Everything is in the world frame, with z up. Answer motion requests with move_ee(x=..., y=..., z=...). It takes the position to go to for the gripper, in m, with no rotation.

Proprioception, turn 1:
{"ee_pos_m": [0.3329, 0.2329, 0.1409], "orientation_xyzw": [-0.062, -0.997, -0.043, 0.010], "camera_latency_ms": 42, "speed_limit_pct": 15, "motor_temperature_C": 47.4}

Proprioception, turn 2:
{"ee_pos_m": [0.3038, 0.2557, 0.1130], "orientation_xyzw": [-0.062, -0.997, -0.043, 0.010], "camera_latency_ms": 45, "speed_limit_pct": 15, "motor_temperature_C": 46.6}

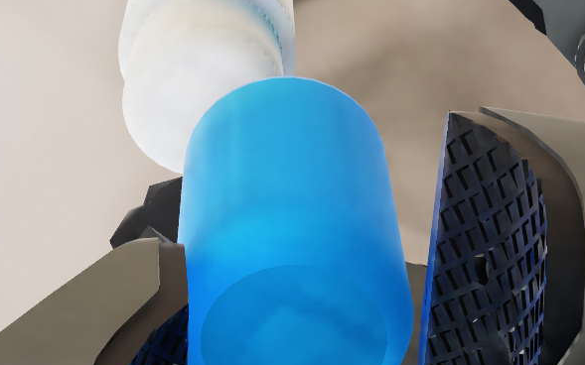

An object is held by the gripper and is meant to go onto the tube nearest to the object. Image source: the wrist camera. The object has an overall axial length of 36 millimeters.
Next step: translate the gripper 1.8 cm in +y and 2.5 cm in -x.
move_ee(x=0.2788, y=0.2737, z=0.1130)
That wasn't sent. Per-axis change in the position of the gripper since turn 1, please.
[-0.0291, 0.0228, -0.0279]
